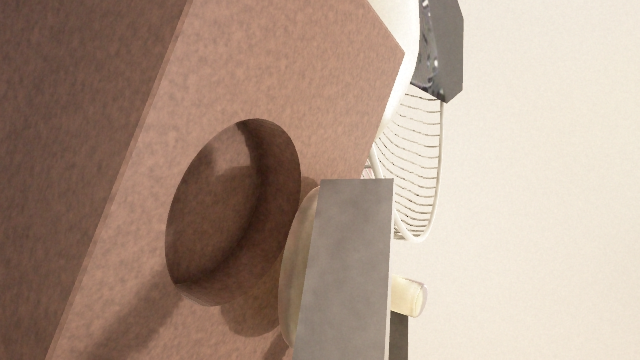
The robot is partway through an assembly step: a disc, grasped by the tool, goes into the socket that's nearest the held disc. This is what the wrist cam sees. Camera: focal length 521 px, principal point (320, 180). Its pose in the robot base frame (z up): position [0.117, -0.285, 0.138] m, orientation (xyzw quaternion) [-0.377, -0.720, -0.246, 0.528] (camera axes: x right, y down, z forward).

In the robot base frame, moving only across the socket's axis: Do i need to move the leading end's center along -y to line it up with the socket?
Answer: yes
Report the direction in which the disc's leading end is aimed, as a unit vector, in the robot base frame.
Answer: [-0.13, -0.10, -0.99]
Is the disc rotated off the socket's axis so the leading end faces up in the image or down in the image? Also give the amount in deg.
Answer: down, 12°
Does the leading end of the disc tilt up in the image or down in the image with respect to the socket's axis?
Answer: down
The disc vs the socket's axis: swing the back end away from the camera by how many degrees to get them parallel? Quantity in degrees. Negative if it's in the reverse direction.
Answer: -10
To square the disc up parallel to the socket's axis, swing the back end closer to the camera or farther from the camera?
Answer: closer
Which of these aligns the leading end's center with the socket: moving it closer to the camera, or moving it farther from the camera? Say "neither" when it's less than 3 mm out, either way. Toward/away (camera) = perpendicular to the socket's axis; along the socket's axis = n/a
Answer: closer
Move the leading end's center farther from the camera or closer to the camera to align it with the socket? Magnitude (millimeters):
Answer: closer, 23.6 mm
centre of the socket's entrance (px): (242, 214)
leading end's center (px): (310, 265)
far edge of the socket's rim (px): (289, 235)
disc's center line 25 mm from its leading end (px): (411, 283)
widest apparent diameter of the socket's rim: 198 px
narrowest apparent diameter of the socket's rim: 121 px
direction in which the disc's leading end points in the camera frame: [-0.94, -0.12, 0.32]
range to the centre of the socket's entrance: 11.4 cm
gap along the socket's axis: 7.3 mm
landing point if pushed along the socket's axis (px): (287, 255)
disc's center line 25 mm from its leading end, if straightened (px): (401, 304)
